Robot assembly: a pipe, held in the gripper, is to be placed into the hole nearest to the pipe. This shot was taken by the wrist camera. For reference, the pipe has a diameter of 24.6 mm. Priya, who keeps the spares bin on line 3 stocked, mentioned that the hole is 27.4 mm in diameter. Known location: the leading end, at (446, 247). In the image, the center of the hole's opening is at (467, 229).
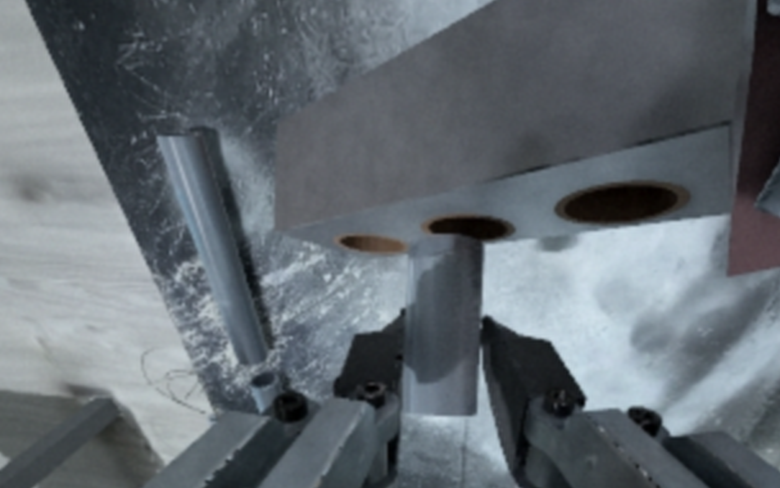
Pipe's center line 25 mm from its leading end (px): (442, 324)
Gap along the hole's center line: 8.9 mm
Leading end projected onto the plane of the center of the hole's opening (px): (448, 219)

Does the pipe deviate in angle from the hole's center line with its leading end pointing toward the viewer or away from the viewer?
Away

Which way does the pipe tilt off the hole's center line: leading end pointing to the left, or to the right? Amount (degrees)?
Left, 1°

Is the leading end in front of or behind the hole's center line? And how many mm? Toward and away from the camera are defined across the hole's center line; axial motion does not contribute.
Hard to tell from this view: somewhere between 15.0 mm in front and 2.0 mm in front. I'd look again from closer, or from another side.
